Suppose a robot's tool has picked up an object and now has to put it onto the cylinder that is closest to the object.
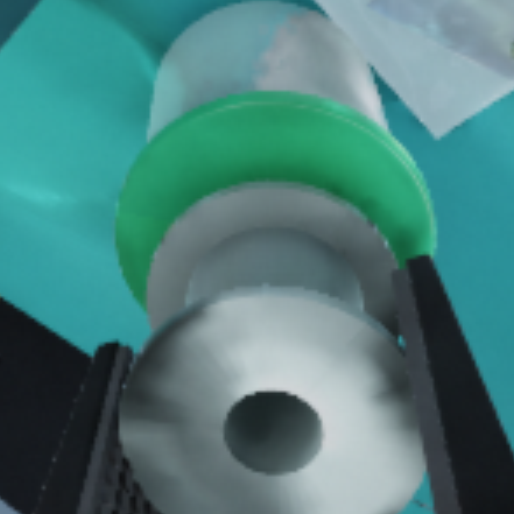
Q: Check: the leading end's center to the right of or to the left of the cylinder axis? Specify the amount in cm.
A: left, 0.02 cm

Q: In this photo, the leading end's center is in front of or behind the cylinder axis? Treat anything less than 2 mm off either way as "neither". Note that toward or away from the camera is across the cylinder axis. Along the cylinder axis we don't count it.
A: behind

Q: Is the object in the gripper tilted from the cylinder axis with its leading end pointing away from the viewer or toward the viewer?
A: away
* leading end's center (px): [274, 296]
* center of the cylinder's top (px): [273, 243]
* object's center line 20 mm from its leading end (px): [273, 358]
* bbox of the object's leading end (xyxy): [147, 180, 402, 404]
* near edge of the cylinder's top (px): [269, 99]
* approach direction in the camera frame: [0.06, -0.37, 0.93]
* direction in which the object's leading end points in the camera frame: [0.09, -0.28, 0.96]
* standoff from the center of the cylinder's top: 1.00 cm
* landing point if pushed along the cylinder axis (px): [273, 265]
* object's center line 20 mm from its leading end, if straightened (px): [276, 367]
